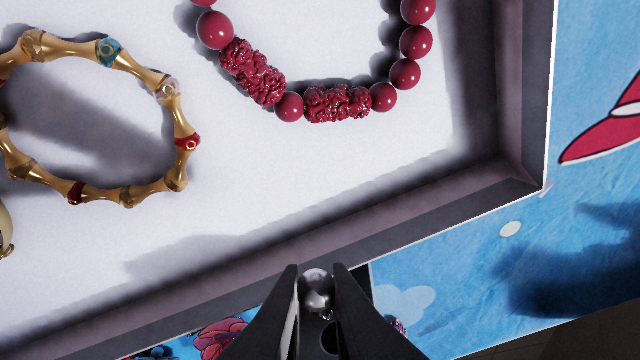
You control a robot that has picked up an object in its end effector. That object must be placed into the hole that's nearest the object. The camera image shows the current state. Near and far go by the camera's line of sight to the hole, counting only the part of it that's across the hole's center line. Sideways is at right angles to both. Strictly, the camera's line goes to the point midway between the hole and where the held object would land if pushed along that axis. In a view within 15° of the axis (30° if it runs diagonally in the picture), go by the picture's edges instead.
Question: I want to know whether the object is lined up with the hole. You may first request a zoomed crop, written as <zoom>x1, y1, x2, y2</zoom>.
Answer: <zoom>280, 230, 410, 360</zoom>
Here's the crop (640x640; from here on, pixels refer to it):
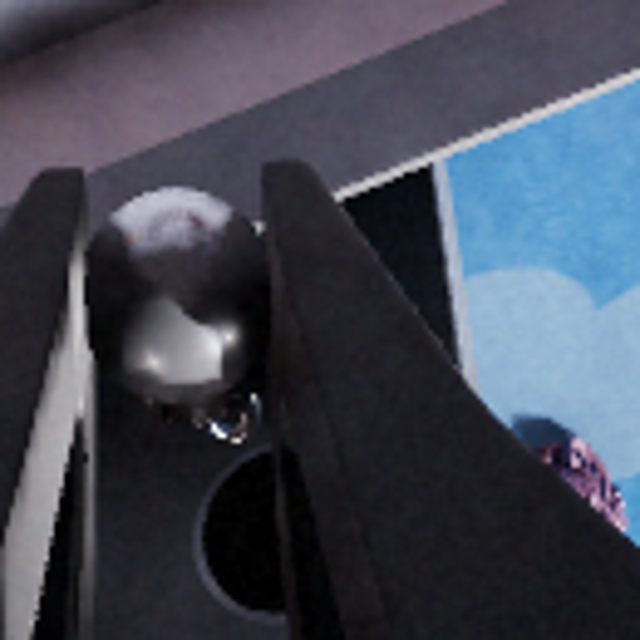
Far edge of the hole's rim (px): (252, 457)
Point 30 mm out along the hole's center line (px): (195, 323)
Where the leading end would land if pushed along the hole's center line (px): (322, 633)
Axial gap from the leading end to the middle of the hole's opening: 28.8 mm
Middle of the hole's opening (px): (283, 527)
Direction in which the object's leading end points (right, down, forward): [0.26, 0.82, 0.51]
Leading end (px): (238, 440)
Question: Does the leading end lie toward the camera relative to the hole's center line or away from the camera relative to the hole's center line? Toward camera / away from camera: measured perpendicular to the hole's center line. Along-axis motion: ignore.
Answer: Toward
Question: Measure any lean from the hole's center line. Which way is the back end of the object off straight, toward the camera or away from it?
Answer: Away from the camera, by 3°.
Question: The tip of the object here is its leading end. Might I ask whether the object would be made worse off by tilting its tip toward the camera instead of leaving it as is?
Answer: Yes
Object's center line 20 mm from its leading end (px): (161, 256)
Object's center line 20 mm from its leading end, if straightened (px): (163, 270)
